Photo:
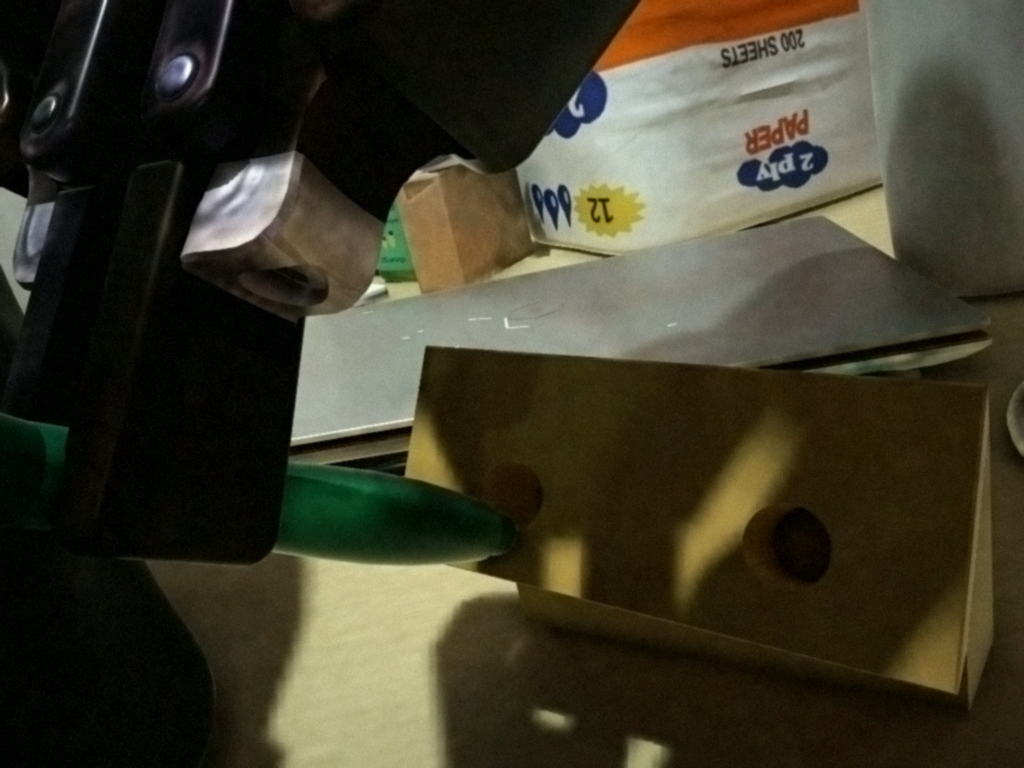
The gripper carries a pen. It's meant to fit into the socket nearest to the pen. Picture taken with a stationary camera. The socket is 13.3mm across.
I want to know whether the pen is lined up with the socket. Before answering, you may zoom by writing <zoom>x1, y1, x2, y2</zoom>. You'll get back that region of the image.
<zoom>310, 390, 610, 690</zoom>
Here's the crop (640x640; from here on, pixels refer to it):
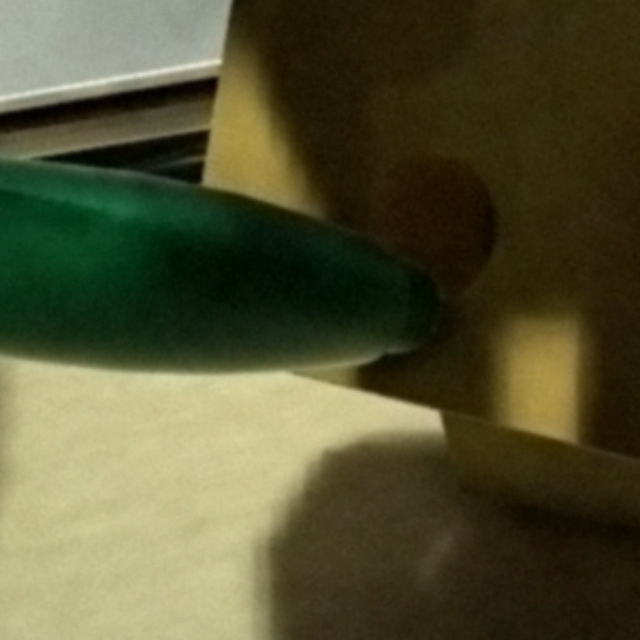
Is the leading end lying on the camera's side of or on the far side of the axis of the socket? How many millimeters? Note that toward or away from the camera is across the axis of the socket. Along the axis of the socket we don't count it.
0 mm
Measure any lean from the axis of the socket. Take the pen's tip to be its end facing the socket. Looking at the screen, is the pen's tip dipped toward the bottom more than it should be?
Yes
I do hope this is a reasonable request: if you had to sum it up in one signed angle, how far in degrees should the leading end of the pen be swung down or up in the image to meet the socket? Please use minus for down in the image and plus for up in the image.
+4.1°
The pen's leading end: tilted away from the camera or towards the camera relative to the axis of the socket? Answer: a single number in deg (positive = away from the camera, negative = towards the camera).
1.1
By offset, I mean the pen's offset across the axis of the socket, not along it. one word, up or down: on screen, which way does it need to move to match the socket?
up
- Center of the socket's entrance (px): (430, 225)
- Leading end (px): (407, 305)
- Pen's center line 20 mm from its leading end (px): (273, 289)
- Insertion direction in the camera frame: [0.52, 0.15, 0.84]
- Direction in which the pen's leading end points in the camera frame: [0.50, 0.22, 0.84]
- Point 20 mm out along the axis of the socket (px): (298, 217)
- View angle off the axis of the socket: 31.3°
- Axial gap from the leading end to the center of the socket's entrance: 4 mm
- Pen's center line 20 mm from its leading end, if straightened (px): (268, 308)
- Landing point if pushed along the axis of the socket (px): (430, 305)
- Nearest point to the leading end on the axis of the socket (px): (407, 224)
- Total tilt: 4.2°
